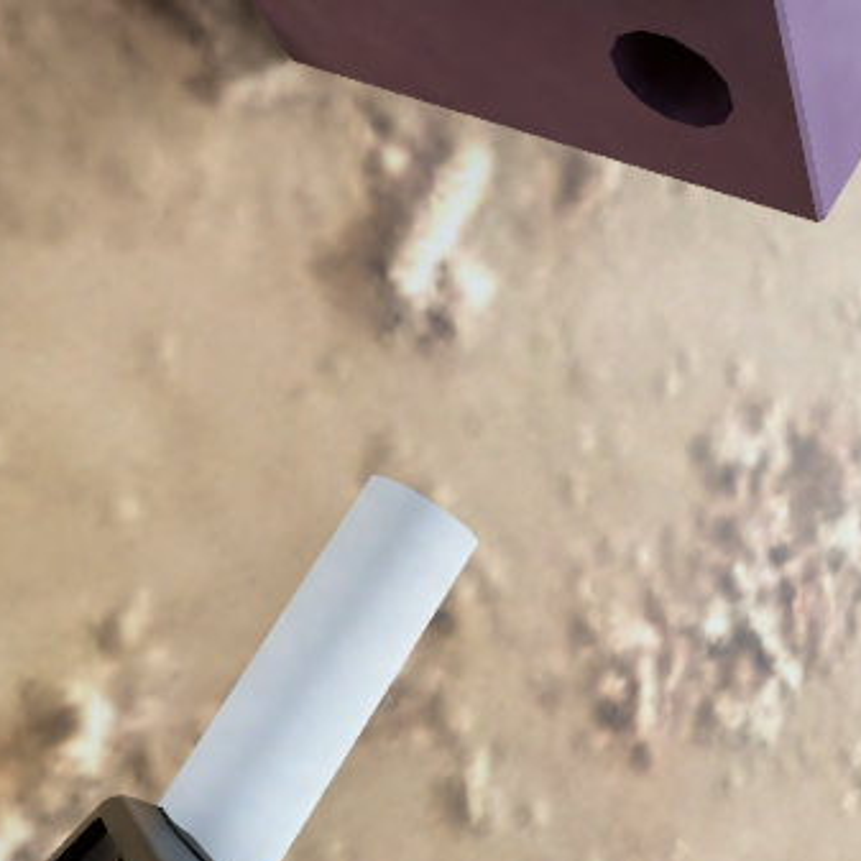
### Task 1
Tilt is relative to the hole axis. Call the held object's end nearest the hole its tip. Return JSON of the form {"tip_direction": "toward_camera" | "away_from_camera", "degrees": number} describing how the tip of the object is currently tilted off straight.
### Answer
{"tip_direction": "away_from_camera", "degrees": 2}
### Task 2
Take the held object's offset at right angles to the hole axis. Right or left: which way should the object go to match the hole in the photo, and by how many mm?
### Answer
Left, 2 mm
